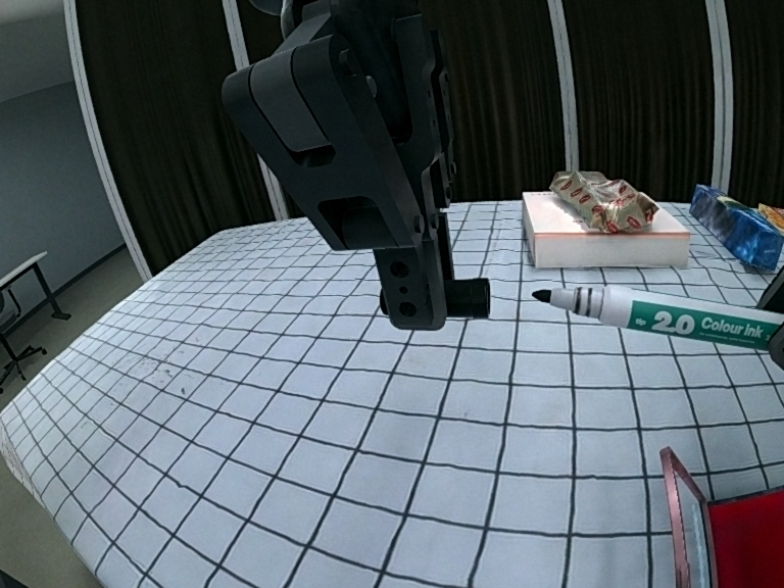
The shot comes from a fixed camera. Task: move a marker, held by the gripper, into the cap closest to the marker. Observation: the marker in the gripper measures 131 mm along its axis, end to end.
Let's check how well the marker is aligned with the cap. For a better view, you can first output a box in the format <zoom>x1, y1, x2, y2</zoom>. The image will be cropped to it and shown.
<zoom>460, 220, 620, 380</zoom>
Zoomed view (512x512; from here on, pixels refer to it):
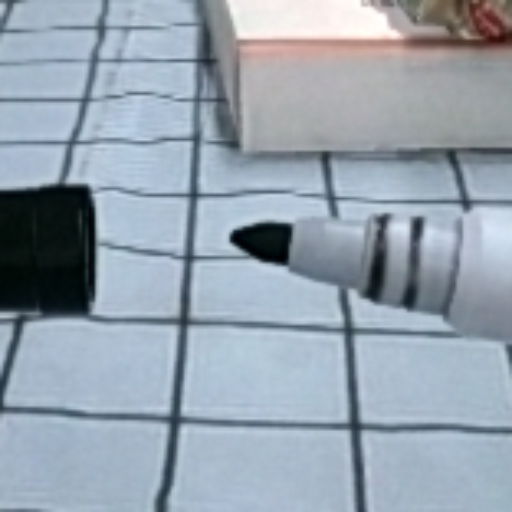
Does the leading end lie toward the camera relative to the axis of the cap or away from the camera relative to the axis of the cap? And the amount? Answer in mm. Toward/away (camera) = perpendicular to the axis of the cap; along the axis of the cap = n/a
Hard to tell from this view: probably between 1.0 mm away and 22.0 mm away. I'd look again from closer, or from another side.
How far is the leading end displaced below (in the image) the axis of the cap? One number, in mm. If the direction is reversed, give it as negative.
-1.5
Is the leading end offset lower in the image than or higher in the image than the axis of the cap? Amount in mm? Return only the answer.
Higher, 1.5 mm
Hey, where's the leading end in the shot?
(230, 236)
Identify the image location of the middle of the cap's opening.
(92, 250)
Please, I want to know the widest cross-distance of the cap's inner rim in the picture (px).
105 px
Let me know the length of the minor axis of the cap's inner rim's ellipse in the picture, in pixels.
9 px
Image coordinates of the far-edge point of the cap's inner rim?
(96, 249)
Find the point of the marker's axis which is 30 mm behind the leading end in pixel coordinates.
(458, 270)
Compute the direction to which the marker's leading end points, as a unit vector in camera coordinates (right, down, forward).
[-0.88, -0.14, 0.46]
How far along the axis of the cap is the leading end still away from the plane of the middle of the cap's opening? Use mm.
17.4 mm
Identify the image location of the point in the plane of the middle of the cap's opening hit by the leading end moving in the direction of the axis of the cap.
(97, 238)
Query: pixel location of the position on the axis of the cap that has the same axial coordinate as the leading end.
(233, 248)
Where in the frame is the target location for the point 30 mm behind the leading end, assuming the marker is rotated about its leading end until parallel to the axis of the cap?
(455, 233)
